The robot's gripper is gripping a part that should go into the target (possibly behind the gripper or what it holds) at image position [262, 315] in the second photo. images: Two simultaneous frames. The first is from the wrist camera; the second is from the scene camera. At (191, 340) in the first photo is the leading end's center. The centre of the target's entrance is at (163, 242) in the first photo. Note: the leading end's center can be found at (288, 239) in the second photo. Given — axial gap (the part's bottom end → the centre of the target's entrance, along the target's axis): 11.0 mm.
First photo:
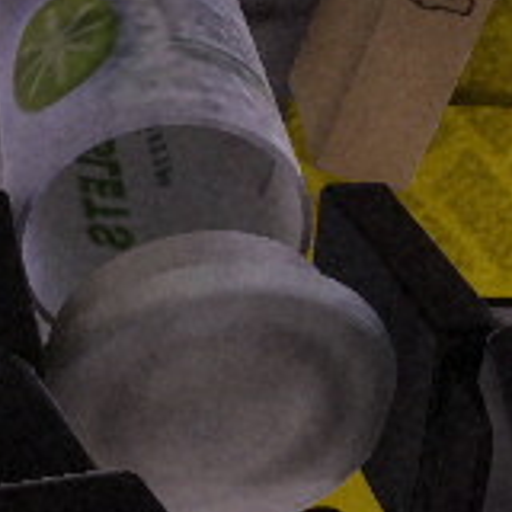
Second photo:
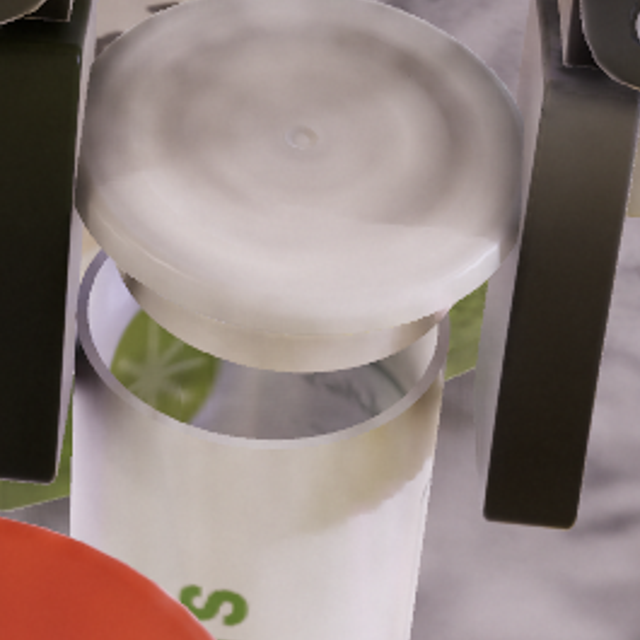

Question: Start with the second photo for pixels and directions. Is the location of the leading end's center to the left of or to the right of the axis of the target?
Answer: Right
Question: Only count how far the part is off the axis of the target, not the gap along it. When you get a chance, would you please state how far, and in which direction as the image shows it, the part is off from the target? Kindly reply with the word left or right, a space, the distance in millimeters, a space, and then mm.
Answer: right 1.5 mm
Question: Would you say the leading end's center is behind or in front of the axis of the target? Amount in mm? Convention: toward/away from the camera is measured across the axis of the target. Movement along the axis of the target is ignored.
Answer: In front, 3.0 mm
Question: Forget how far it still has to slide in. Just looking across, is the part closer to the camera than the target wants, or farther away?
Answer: closer
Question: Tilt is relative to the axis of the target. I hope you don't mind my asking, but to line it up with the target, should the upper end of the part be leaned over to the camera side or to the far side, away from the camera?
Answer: Far side
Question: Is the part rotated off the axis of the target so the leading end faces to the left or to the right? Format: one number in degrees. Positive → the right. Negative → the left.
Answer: -1.7
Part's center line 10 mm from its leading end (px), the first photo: (209, 419)
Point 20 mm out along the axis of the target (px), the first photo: (193, 382)
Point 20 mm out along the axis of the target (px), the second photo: (277, 122)
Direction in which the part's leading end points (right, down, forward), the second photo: [-0.05, 0.71, 0.70]
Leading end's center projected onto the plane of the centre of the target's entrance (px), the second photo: (280, 343)
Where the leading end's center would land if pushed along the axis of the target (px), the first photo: (175, 266)
